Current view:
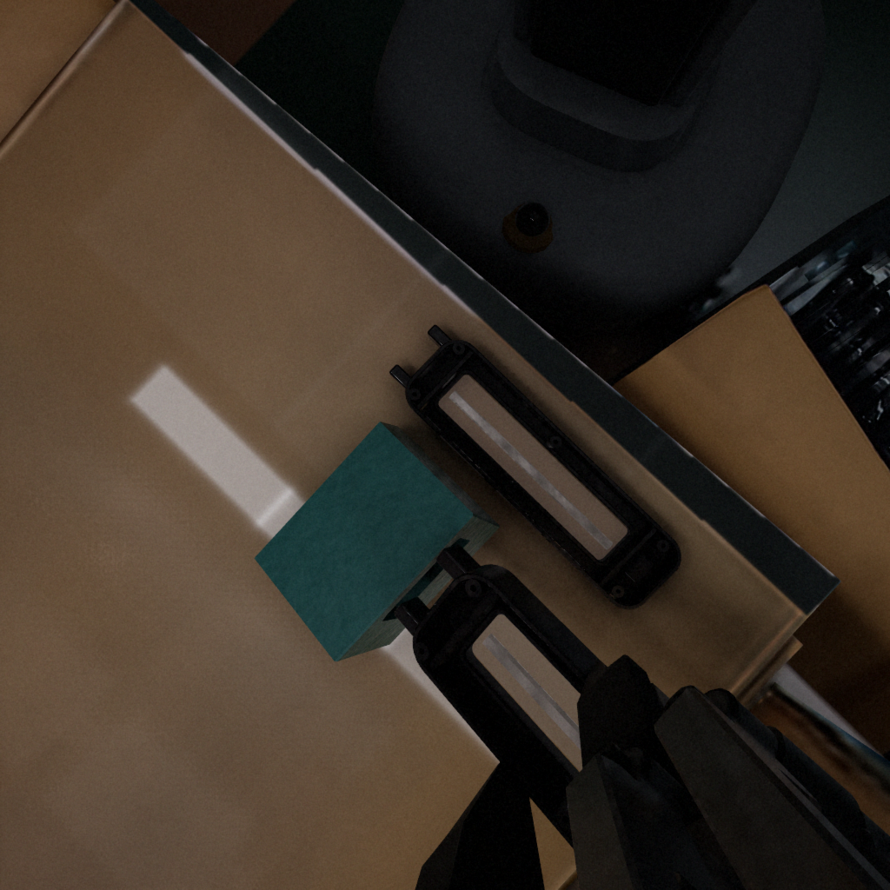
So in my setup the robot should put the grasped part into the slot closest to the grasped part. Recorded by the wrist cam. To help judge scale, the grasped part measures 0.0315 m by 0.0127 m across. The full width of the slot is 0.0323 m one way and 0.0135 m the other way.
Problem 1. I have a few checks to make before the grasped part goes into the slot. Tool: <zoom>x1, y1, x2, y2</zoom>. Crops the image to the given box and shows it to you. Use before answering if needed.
<zoom>290, 370, 710, 790</zoom>
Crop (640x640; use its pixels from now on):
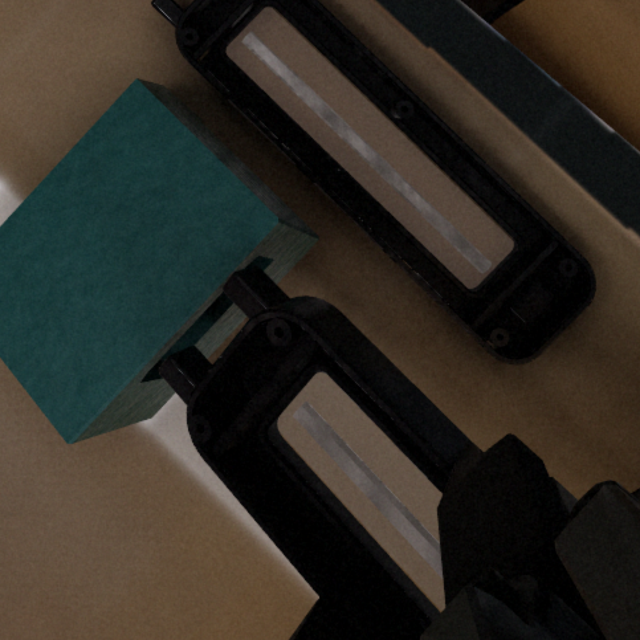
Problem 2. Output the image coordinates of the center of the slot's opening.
(208, 319)
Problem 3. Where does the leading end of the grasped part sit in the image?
(206, 316)
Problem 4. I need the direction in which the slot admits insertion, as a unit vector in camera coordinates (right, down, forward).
[-0.68, -0.64, 0.35]
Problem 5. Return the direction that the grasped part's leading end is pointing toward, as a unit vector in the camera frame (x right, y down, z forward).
[-0.68, -0.63, 0.38]
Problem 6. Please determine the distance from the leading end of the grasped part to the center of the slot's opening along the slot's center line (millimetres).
2.6 mm
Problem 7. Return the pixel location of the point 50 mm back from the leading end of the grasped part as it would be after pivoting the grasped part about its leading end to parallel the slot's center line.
(426, 557)
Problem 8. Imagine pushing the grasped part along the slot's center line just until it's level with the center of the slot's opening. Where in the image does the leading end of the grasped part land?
(196, 305)
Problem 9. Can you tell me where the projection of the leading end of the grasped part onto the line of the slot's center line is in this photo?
(217, 329)
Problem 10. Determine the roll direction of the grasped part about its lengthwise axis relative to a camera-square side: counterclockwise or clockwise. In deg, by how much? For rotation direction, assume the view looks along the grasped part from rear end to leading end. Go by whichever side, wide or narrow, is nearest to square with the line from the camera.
Counterclockwise, 29.7°
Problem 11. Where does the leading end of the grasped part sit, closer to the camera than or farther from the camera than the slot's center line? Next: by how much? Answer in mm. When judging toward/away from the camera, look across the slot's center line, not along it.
Closer, 14.8 mm
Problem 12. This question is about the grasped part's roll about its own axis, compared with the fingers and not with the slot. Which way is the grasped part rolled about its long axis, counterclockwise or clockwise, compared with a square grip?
Counterclockwise
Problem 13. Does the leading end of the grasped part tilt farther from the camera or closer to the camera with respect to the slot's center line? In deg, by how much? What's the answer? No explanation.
Farther, 1.5°
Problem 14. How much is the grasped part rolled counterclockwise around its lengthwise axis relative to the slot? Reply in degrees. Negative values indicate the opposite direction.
+16.5
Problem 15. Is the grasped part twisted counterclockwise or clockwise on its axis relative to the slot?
Counterclockwise
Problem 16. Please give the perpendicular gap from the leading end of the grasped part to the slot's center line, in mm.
14.8 mm
